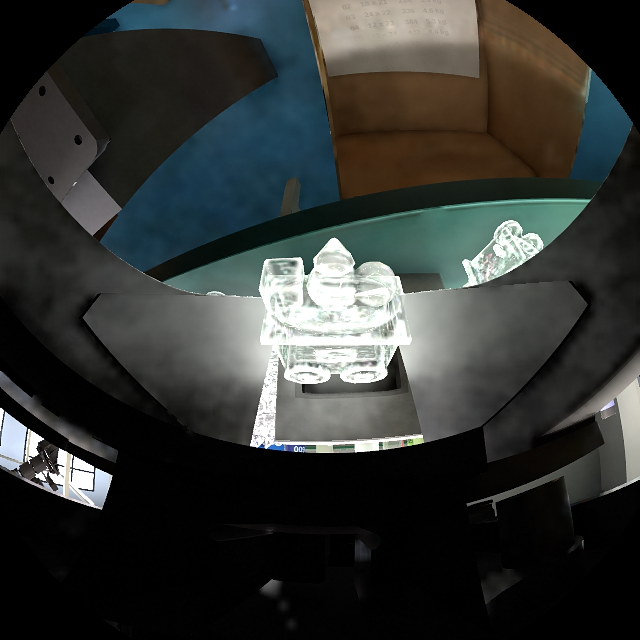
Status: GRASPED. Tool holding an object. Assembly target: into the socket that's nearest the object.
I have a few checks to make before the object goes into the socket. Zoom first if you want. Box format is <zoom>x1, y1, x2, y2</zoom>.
<zoom>210, 180, 440, 410</zoom>
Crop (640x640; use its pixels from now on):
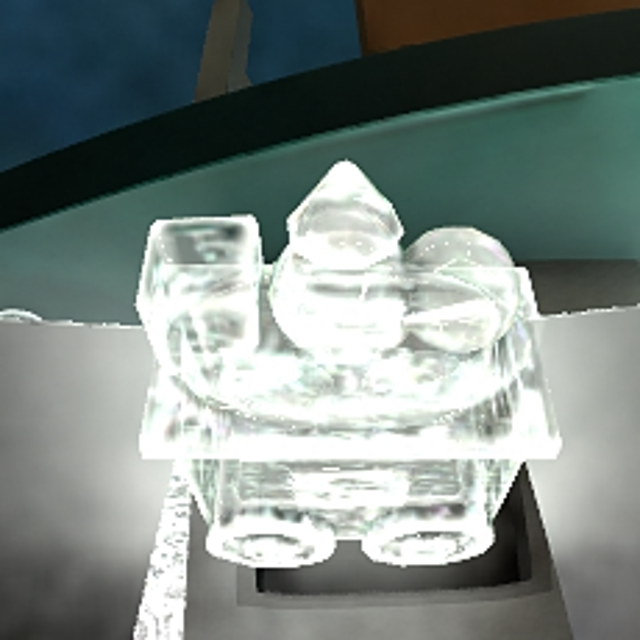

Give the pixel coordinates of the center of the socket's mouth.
[390, 501]

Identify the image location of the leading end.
[348, 486]

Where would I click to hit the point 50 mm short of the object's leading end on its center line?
[339, 329]

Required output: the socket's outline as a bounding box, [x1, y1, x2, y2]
[255, 411, 534, 597]

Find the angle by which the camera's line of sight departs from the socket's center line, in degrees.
22°

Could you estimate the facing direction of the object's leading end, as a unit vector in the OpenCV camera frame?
[0.08, 0.53, 0.85]

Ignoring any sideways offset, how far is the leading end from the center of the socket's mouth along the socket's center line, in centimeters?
0.4 cm

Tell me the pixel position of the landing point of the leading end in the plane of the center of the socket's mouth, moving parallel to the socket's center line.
[349, 494]

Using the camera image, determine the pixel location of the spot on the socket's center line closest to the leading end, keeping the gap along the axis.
[391, 493]

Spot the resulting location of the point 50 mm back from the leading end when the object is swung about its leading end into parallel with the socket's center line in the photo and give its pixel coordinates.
[339, 336]

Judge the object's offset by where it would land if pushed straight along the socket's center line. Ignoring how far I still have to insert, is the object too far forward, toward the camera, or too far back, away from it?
It's too far back.

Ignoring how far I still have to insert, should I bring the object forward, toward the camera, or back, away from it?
I should bring it forward.

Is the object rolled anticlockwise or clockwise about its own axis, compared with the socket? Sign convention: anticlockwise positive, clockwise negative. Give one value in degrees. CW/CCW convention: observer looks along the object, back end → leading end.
-1

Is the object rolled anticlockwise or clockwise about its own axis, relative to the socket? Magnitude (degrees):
clockwise, 1°

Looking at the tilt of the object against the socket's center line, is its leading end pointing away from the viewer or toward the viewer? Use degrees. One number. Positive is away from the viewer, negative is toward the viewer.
-1
